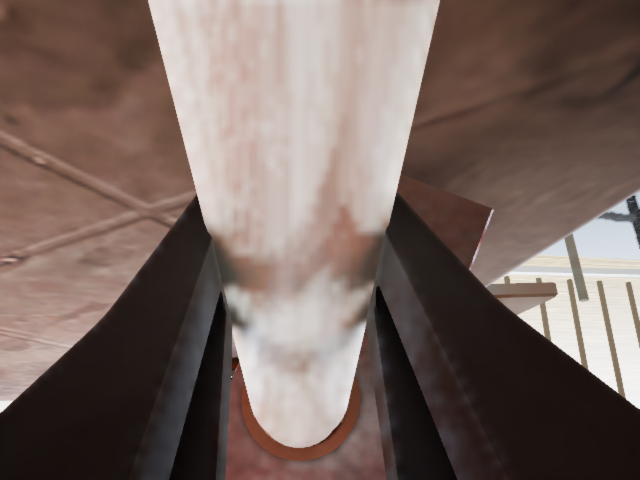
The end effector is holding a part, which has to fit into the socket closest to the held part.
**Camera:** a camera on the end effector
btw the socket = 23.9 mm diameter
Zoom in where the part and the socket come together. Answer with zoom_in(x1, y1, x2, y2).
zoom_in(120, 140, 460, 480)
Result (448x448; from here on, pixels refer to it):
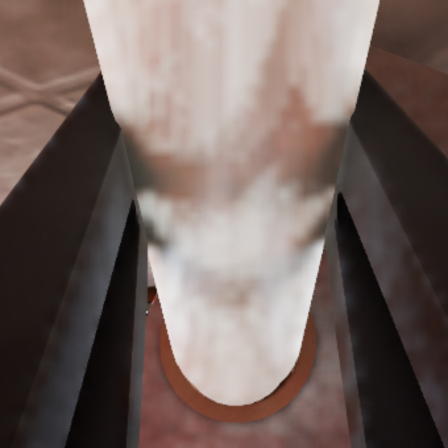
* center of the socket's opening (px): [237, 339]
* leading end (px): [236, 352]
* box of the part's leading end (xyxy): [183, 302, 289, 407]
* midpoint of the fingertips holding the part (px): [232, 100]
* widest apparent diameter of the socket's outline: 129 px
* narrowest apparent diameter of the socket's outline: 124 px
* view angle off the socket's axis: 9 deg
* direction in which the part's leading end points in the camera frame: [-0.03, 0.55, 0.84]
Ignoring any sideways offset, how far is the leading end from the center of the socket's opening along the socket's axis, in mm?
Can't tell exactly when looking along the axis: probably 5 to 21 mm. A side view would help.
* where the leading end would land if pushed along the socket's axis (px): [239, 358]
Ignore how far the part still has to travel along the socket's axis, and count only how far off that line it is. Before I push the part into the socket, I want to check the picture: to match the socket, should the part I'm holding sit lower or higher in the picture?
higher
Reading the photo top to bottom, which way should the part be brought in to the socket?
Toward the top
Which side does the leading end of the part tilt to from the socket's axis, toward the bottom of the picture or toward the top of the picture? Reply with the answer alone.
down
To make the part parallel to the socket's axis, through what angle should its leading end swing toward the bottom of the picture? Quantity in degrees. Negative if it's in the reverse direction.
-10
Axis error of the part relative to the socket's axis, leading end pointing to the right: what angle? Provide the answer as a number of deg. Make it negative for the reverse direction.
-3
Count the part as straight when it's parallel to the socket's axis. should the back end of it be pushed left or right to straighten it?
left
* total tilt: 11 deg
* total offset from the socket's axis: 3.5 mm
